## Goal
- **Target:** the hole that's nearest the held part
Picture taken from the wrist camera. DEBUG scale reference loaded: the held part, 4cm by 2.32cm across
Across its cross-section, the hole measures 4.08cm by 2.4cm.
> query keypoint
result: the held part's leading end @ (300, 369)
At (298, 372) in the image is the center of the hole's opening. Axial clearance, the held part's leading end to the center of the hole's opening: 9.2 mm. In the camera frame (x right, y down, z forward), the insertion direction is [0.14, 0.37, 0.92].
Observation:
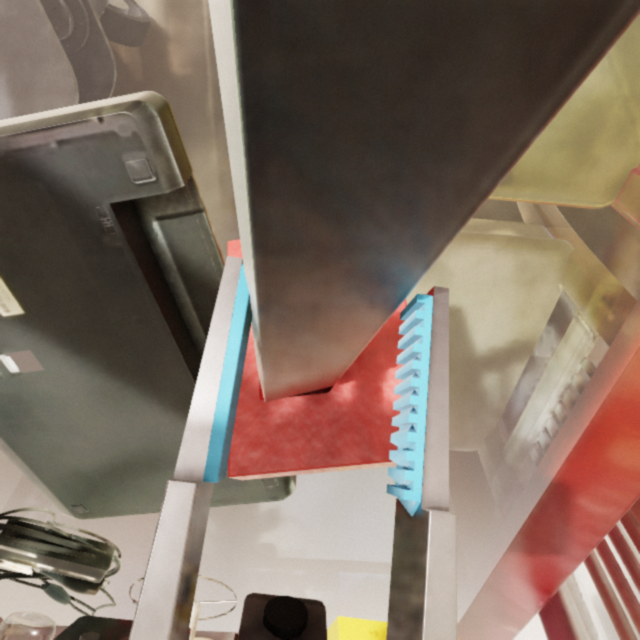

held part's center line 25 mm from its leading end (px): (304, 358)
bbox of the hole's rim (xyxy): [258, 346, 339, 400]
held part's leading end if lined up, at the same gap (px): (295, 367)
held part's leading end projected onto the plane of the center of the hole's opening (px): (303, 374)
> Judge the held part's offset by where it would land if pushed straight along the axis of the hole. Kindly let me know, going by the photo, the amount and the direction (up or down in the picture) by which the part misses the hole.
Down, 1.3 mm
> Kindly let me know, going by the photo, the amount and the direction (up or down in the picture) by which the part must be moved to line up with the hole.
Up, 1.3 mm
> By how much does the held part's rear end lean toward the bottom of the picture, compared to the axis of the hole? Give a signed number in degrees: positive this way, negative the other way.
5
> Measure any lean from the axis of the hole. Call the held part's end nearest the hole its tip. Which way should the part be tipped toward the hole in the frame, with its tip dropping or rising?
dropping
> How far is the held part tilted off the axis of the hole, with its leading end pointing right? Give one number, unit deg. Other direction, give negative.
-14
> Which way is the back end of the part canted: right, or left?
It's canted right.
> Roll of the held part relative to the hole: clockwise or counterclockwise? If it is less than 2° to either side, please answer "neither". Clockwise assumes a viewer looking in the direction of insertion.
counterclockwise
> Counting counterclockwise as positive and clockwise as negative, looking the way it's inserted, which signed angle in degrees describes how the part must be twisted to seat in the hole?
-10°
